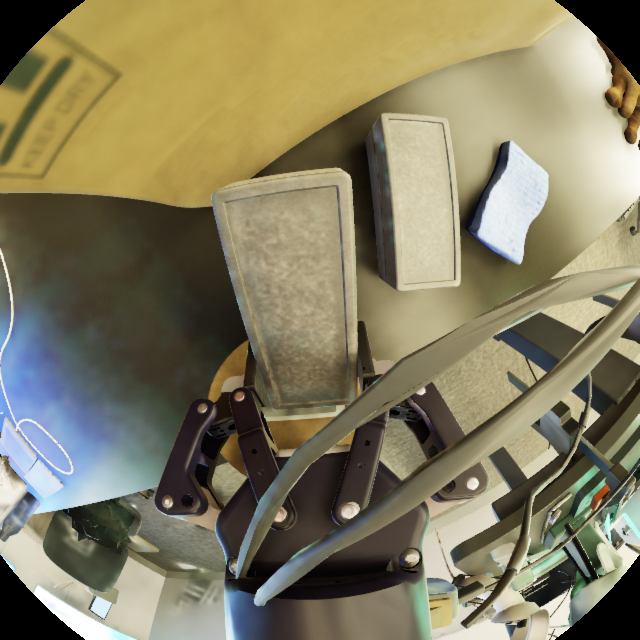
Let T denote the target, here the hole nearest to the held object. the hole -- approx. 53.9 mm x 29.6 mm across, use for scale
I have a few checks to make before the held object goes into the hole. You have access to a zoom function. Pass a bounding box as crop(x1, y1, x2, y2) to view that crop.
crop(120, 130, 460, 470)
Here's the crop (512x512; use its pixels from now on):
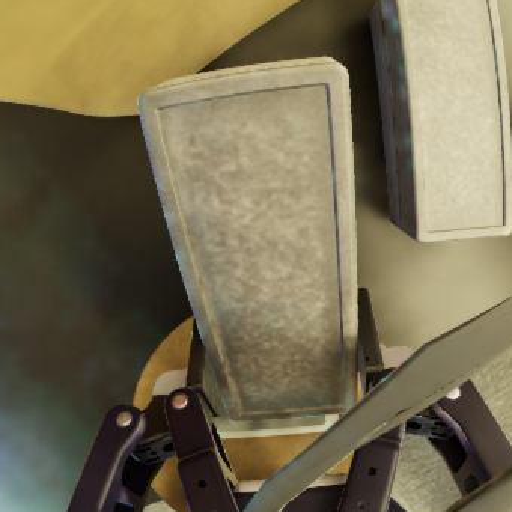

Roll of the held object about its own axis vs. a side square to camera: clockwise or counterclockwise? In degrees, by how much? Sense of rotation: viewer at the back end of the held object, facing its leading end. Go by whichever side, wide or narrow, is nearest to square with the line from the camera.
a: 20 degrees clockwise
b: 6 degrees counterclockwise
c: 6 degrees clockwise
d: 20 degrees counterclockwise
c

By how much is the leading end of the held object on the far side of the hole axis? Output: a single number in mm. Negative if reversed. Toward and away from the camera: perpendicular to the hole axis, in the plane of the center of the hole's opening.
-3.7

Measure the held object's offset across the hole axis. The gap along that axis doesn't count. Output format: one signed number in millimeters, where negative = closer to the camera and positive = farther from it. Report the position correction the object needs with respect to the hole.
3.7

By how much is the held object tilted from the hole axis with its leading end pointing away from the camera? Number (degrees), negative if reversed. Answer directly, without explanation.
-14

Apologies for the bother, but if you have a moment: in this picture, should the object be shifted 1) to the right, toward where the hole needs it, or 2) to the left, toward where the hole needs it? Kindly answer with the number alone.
2

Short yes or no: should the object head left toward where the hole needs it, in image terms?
Yes

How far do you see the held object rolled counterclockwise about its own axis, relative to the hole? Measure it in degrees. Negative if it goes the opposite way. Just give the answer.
-1

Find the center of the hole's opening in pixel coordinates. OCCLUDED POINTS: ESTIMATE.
(261, 399)

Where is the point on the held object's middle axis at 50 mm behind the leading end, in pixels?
(277, 301)

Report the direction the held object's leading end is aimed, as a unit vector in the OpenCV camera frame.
[0.10, 0.81, 0.57]

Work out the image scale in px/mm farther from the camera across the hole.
2.0

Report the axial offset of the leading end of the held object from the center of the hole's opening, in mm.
5.2 mm

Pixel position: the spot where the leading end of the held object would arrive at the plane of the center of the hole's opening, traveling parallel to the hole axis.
(293, 398)
